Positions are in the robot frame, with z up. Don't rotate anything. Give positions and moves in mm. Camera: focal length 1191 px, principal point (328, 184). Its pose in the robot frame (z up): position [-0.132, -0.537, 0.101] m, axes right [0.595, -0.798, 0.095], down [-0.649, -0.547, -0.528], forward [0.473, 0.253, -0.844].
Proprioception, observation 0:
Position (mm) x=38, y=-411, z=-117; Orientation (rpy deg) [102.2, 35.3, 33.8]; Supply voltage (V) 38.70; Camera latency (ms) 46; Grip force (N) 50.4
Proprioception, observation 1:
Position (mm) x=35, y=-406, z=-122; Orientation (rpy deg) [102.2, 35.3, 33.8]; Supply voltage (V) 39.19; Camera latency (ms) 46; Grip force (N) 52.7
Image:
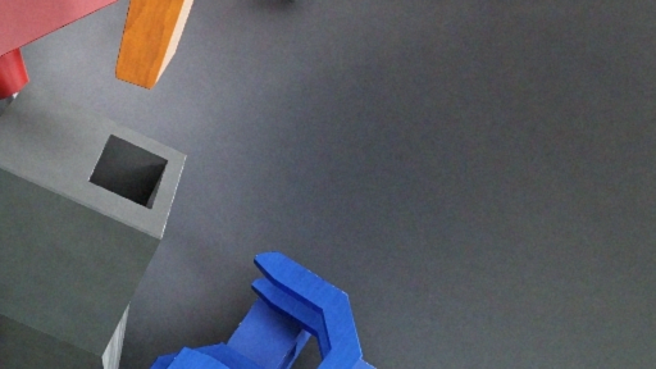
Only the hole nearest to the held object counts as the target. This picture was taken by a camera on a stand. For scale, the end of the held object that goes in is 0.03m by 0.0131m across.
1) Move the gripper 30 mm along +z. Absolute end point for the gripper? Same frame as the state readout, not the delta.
x=35, y=-406, z=-92
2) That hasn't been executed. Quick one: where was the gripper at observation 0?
x=38, y=-411, z=-117
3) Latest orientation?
[102.2, 35.3, 33.8]
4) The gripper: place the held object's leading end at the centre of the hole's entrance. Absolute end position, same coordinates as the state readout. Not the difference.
x=17, y=-416, z=-141
